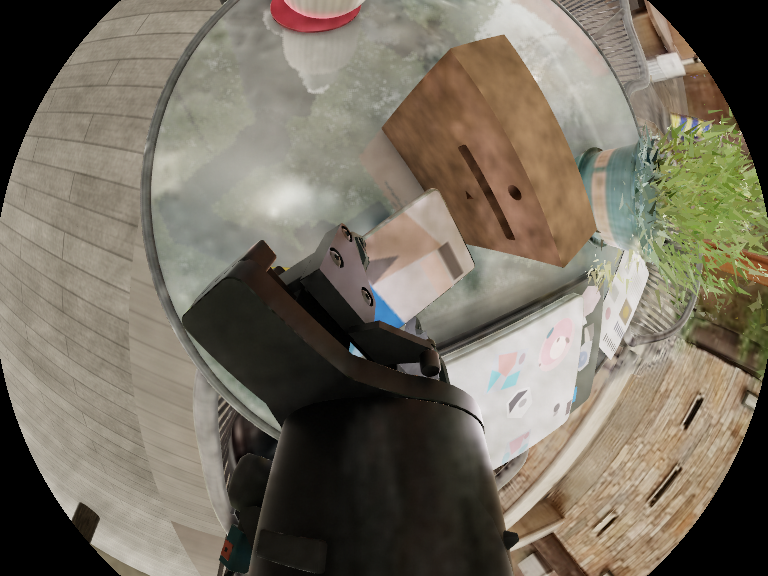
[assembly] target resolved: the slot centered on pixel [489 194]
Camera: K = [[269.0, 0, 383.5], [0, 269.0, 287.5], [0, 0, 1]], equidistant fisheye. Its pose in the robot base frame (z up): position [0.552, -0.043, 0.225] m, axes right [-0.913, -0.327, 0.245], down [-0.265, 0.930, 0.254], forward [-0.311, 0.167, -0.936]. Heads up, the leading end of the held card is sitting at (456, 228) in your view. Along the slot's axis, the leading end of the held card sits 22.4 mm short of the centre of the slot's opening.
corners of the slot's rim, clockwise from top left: (457, 147), (465, 143), (516, 240), (506, 239)
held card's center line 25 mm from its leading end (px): (427, 250)
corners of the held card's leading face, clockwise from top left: (433, 187), (438, 187), (476, 266), (471, 263)
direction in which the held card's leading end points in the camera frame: [0.79, -0.61, 0.05]
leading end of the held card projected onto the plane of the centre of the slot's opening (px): (480, 210)
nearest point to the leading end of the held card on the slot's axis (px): (463, 213)
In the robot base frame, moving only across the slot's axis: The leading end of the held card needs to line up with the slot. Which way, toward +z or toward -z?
+z
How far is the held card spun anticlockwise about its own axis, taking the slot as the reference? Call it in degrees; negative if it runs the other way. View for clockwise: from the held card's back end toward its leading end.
-8
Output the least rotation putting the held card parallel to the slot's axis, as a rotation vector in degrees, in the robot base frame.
[0, 0, 0]
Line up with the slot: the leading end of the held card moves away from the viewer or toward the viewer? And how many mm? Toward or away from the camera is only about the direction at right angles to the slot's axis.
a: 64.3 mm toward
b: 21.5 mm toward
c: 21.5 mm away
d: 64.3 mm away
b
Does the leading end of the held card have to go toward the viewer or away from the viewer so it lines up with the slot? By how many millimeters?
toward, 21.5 mm
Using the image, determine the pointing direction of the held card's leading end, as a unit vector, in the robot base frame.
[-0.58, -0.82, 0.00]
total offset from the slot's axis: 22.0 mm
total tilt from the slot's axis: 0°
